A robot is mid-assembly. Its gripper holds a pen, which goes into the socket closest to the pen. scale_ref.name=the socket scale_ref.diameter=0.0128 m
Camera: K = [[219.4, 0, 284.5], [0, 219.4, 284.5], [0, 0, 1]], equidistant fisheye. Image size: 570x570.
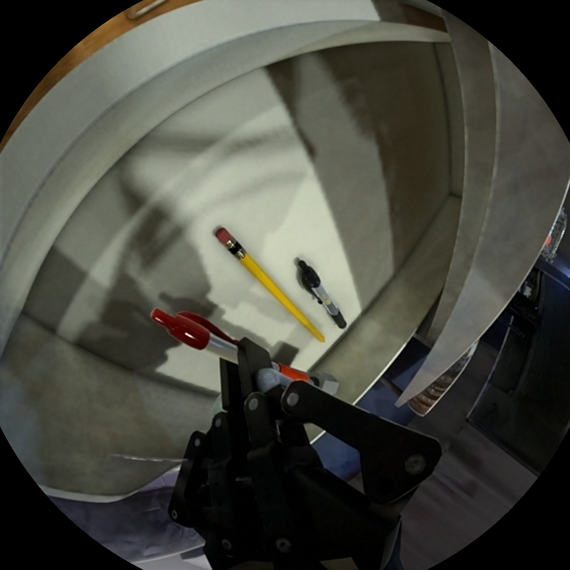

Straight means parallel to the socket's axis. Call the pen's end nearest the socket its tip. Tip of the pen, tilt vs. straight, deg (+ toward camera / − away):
4°
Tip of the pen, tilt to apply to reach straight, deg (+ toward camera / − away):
-4°
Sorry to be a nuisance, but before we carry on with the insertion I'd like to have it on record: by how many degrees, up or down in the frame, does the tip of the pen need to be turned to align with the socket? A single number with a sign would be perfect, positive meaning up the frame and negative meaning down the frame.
+5°
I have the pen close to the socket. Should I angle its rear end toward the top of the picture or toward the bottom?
Bottom
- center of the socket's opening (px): (312,383)
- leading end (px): (311,383)
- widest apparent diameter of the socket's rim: 14 px
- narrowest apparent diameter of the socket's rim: 13 px
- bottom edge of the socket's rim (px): (311,390)
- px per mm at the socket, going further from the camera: 1.0
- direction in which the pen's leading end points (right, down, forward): [0.55, 0.51, 0.66]
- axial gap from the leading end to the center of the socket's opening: 1 mm
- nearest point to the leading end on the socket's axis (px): (312,383)
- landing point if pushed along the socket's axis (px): (312,383)
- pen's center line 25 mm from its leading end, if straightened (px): (298,381)
